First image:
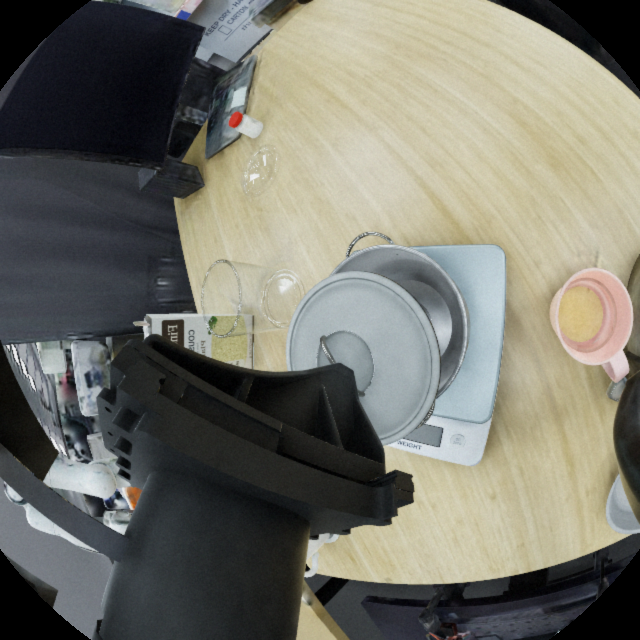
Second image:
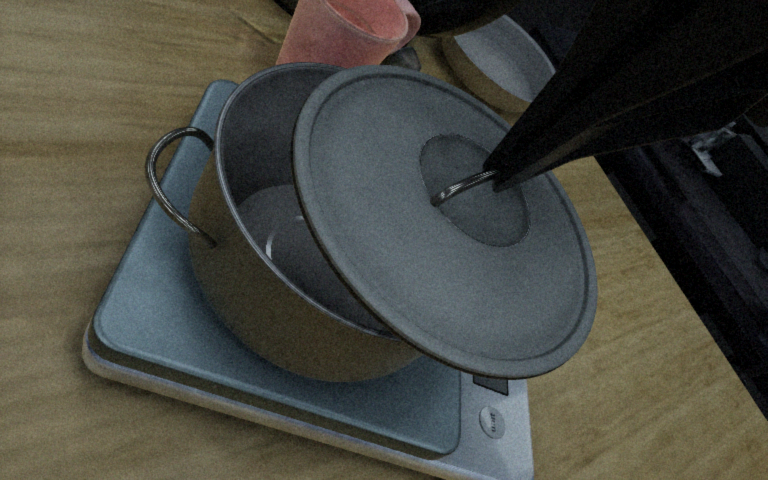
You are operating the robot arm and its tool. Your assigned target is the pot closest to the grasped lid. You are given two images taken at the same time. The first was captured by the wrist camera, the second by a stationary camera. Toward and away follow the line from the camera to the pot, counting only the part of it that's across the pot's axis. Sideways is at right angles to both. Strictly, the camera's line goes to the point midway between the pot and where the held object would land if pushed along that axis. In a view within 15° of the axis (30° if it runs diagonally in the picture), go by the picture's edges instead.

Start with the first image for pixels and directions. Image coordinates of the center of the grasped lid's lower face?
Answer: (352, 362)
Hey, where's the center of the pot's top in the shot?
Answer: (380, 331)
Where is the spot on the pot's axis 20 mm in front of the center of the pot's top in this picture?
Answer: (367, 333)
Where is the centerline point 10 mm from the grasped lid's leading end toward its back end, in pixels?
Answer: (344, 364)
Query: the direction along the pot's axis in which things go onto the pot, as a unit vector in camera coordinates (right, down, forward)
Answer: [0.62, -0.04, 0.79]
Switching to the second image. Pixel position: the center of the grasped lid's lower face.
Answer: (455, 207)
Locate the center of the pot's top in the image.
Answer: (382, 186)
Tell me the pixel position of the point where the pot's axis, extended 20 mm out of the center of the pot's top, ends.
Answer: (412, 151)
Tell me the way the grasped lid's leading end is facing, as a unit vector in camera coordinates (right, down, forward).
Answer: [-0.50, 0.51, 0.70]
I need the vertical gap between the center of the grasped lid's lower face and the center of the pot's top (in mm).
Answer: 16.4
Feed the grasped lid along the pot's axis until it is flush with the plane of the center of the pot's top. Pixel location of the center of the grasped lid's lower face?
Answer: (428, 233)
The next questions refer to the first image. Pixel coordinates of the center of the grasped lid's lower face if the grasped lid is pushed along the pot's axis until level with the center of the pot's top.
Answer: (364, 358)
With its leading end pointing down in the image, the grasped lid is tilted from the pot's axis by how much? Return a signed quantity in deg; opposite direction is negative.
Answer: 1
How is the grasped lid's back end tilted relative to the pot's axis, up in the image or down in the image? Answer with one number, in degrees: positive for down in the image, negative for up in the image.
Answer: -1
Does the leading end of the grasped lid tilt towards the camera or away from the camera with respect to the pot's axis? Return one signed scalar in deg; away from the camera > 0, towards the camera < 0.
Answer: -1
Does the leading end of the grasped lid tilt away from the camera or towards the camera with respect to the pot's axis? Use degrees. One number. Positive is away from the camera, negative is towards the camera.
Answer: -1
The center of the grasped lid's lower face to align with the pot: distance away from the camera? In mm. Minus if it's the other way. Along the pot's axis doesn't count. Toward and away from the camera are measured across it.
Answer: -18.0
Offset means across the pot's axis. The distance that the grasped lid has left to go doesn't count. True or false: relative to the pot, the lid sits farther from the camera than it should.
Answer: True
